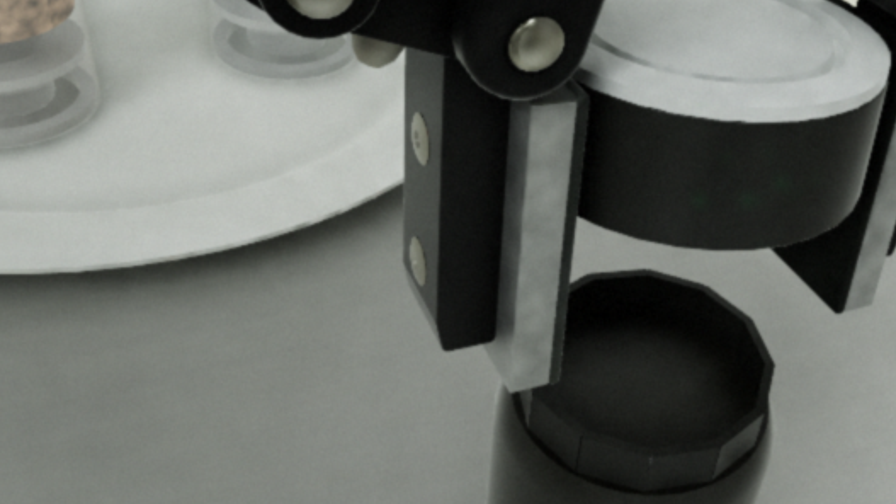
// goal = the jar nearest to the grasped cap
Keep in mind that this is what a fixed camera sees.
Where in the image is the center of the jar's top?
(649, 353)

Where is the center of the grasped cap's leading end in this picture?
(689, 155)

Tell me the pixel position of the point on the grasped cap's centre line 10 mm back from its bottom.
(701, 79)

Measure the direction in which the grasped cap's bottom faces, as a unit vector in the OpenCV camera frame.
[-0.14, 0.86, 0.50]

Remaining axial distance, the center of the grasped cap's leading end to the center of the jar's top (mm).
34.0 mm

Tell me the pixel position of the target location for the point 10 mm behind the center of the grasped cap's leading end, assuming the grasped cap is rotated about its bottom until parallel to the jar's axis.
(704, 84)

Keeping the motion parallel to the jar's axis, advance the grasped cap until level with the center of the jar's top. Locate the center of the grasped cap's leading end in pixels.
(647, 355)

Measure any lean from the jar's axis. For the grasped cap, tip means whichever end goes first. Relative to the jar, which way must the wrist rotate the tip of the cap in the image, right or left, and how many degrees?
Left, 3 degrees

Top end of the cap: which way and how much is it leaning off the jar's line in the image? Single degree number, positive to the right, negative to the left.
-3°

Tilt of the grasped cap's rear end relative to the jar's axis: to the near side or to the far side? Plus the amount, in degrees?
6° to the far side

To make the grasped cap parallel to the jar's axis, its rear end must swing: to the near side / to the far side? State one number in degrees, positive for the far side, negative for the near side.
-6
